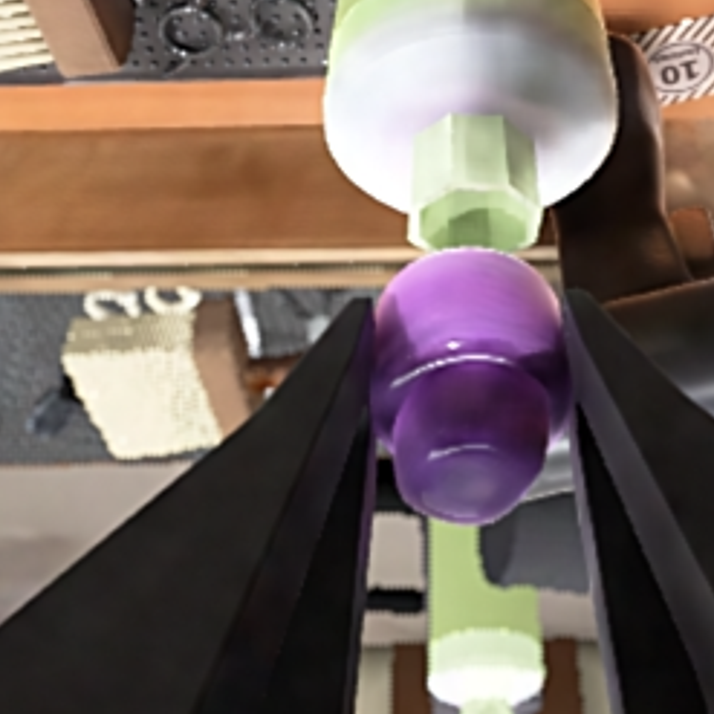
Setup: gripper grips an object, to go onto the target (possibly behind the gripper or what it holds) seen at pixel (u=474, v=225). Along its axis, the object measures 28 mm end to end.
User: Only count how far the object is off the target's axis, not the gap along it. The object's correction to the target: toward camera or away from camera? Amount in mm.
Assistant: Toward camera, 2 mm.

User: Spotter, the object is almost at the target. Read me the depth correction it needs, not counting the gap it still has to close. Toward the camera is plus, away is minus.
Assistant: +2 mm

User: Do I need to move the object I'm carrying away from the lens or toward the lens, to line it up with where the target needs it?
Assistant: I need to move it toward the lens.

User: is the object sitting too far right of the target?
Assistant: no

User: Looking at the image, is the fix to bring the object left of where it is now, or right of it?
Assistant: The fix is to bring it right.

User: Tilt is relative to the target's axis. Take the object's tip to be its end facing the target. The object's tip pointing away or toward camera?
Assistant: away
